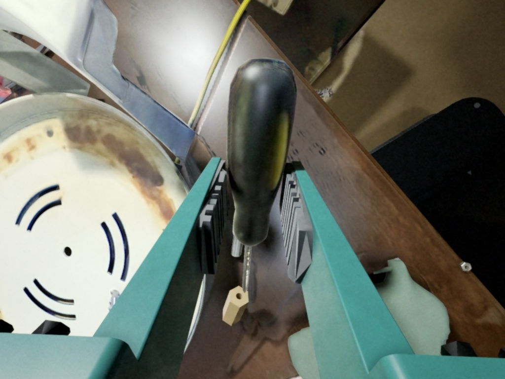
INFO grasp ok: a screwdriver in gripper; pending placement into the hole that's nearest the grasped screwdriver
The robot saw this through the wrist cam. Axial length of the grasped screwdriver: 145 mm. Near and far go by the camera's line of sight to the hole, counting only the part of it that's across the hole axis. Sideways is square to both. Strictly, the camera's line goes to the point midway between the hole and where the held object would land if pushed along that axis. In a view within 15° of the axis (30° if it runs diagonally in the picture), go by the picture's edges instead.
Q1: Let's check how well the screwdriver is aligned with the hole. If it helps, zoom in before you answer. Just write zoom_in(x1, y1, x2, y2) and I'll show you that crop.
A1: zoom_in(200, 240, 300, 340)
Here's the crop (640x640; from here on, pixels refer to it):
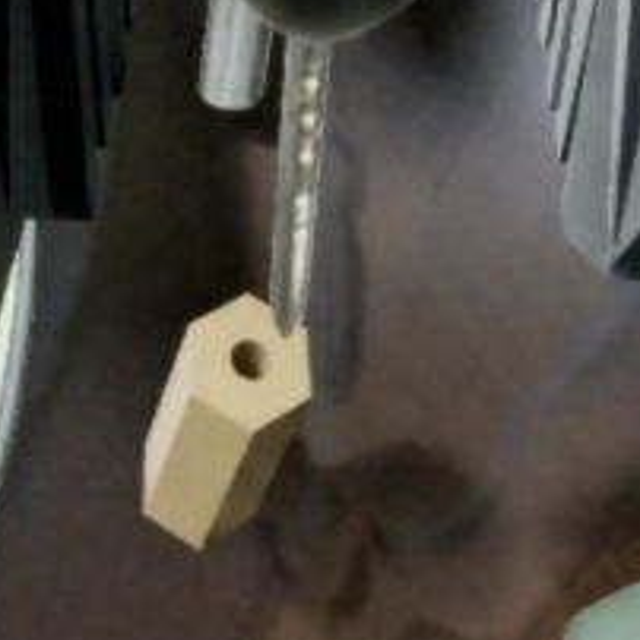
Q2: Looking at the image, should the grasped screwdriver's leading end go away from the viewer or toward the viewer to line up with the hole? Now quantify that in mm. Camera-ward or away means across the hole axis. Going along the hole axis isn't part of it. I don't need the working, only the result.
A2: Away, 1.7 mm
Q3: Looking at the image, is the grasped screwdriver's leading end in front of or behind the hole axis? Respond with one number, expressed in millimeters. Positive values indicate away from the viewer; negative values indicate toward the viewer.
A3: -1.7
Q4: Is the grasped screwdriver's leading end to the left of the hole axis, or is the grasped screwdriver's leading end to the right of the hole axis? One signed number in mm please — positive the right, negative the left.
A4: 2.5
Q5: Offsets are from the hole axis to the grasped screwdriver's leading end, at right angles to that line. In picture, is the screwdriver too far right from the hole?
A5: Yes
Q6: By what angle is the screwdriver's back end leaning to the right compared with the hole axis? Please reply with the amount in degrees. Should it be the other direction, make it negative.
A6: -10
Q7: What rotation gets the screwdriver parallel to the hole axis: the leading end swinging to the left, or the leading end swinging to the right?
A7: Left
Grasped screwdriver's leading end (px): (285, 334)
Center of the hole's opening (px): (250, 359)
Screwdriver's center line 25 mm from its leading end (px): (300, 199)
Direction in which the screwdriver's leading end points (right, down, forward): [-0.08, 0.84, 0.54]
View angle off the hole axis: 29°
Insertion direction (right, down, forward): [-0.25, 0.79, 0.56]
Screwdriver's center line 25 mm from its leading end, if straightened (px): (340, 211)
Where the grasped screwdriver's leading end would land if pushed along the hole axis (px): (264, 382)
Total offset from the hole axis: 3.1 mm
